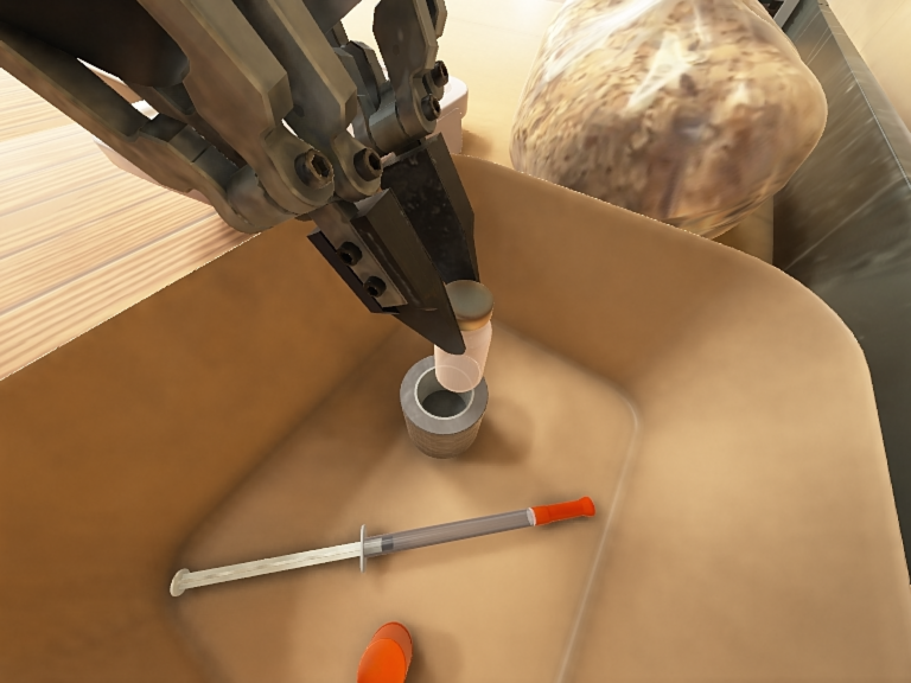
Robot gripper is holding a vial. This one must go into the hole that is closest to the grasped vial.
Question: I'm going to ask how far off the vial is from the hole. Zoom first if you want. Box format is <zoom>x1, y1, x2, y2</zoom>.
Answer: <zoom>340, 290, 550, 500</zoom>
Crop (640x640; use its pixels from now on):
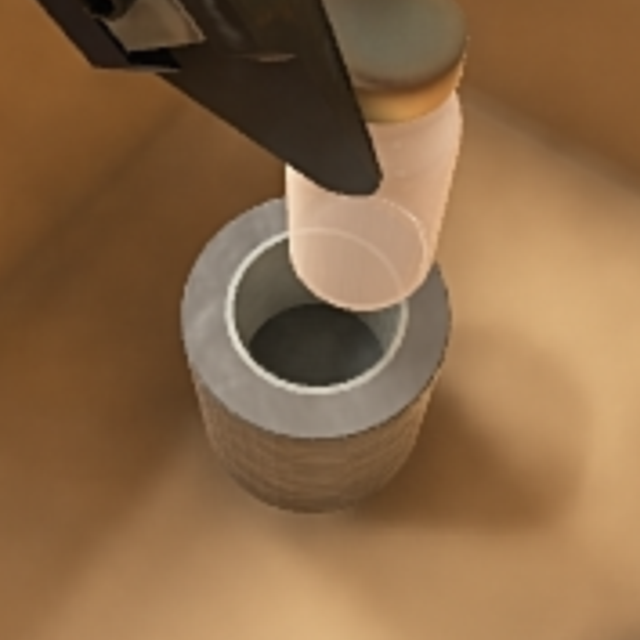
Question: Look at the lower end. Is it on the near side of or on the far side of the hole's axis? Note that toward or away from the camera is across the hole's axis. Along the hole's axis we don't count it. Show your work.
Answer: Lower end at (361, 248), hole at (317, 305)
Gap along the axis ≈ 1.3 mm
Pushed straight in, it lands at (360, 252)
Its miss has a component of 56.7 px to the far side
Scale that way ≈ 5.67 px/mm
Offset = 56.7 / 5.67 = 10.0 mm
So: Far side
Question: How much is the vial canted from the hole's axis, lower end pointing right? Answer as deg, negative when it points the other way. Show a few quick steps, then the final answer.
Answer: Lower end at (361, 248)
50 mm back along its center line: (382, 34)
If it were straight, that would be at (386, 39)
The difference has a component of 4.3 px left
At about 8.66 px/mm, that's 4.3 / 8.66 = 0.5 mm
Its upper end leans asin(0.5 / 50) = 1° that way, so its lower end points right
So: 1
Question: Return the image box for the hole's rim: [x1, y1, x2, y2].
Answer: [233, 232, 401, 387]
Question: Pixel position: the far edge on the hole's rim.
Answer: (324, 232)
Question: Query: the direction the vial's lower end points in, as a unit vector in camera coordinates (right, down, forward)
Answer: [-0.04, 0.58, 0.81]
